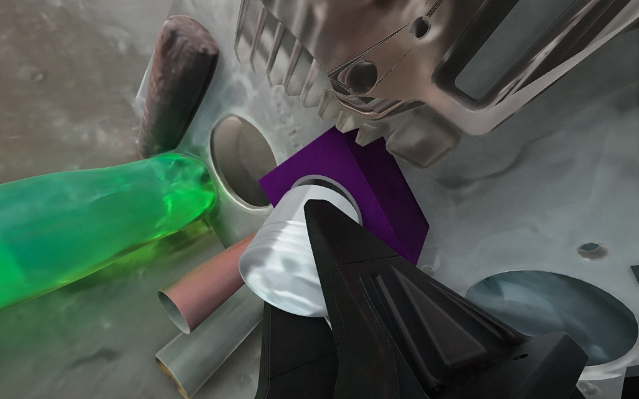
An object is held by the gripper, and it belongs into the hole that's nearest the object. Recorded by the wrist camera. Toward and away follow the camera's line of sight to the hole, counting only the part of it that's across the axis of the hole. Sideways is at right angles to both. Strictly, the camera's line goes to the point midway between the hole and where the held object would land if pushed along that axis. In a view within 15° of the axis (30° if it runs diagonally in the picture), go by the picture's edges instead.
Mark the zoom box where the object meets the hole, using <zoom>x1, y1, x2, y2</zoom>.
<zoom>210, 90, 430, 310</zoom>
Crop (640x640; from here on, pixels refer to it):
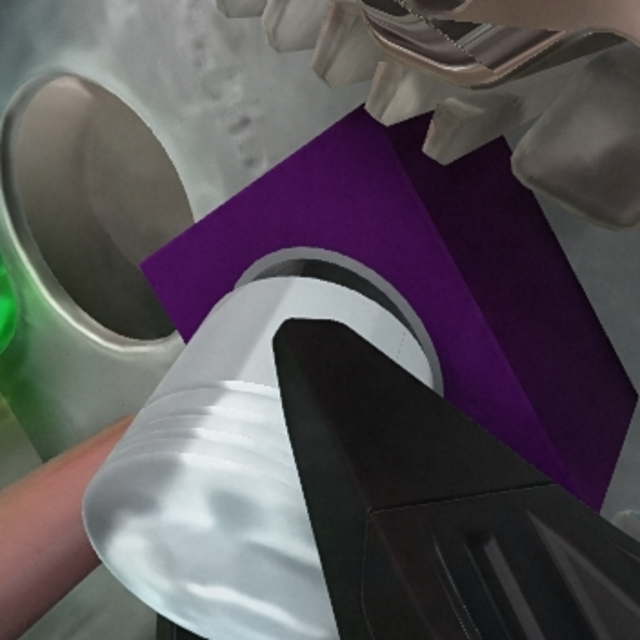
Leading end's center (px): (313, 376)
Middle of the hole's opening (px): (324, 368)
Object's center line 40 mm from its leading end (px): (233, 561)
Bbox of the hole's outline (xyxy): [233, 258, 431, 467]
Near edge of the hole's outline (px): (397, 306)
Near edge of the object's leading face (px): (391, 309)
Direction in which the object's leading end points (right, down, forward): [0.27, -0.57, 0.77]
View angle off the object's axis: 44.0 degrees
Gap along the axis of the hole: 9.0 mm
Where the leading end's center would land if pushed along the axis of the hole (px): (338, 356)

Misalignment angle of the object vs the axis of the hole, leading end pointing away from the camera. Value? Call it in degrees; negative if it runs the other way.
3.1

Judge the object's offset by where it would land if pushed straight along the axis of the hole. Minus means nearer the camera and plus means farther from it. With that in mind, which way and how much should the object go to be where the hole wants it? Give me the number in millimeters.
+4.8 mm

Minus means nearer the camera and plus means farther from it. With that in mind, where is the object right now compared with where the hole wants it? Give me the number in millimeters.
-4.8 mm

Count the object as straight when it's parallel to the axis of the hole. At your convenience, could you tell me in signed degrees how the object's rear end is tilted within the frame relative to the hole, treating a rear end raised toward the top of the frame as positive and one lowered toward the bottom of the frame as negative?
-18.1°

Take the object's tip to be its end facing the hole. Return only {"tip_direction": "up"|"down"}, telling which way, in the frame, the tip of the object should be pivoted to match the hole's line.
{"tip_direction": "down"}

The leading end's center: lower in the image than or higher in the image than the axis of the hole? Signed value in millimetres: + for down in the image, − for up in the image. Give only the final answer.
0.0
